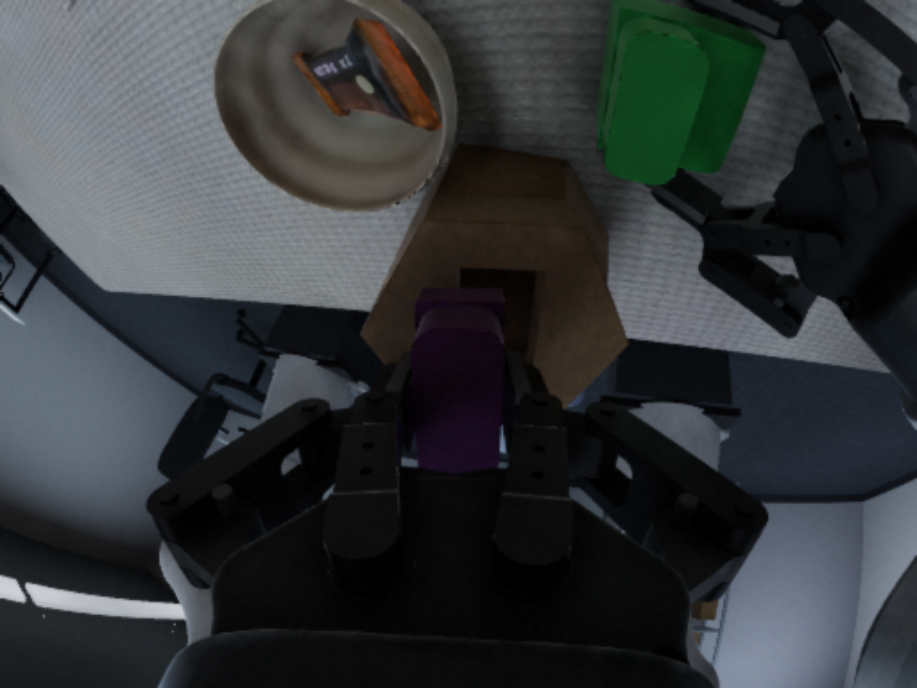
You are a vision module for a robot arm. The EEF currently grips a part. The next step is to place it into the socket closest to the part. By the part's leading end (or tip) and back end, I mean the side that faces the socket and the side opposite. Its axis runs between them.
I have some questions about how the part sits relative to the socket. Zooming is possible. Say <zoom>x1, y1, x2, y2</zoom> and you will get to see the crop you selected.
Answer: <zoom>320, 190, 620, 490</zoom>
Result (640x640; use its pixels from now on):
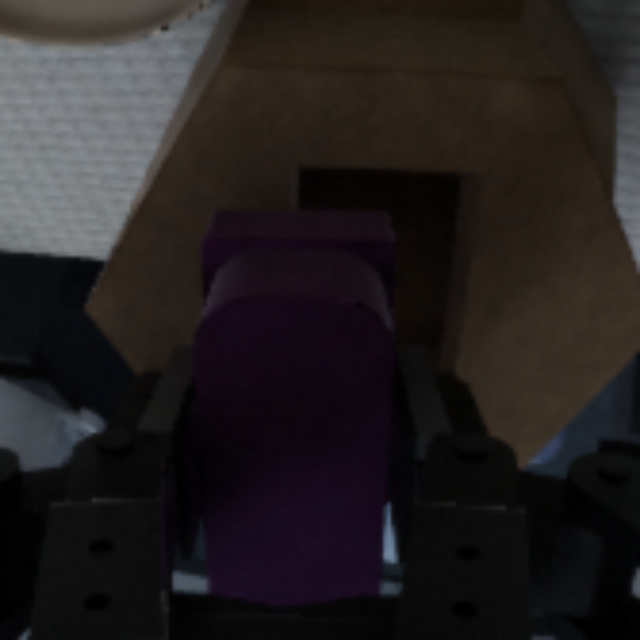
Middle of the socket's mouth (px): (377, 320)
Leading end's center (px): (300, 370)
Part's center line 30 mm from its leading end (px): (295, 453)
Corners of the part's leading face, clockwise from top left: (212, 208), (388, 210), (375, 507), (225, 505)
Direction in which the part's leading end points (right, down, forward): [0.03, -0.39, 0.92]
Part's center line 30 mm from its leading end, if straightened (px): (291, 482)
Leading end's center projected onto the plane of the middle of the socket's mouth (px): (304, 319)
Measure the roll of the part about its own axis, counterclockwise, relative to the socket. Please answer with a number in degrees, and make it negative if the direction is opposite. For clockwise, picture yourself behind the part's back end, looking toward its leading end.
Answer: +1
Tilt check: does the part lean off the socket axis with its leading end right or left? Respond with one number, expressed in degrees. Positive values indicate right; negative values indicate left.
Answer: -1
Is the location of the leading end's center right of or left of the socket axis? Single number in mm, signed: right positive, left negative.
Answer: -15.0
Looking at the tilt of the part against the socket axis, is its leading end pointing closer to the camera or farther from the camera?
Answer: Farther
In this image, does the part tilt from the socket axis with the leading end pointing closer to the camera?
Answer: No
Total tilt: 11°
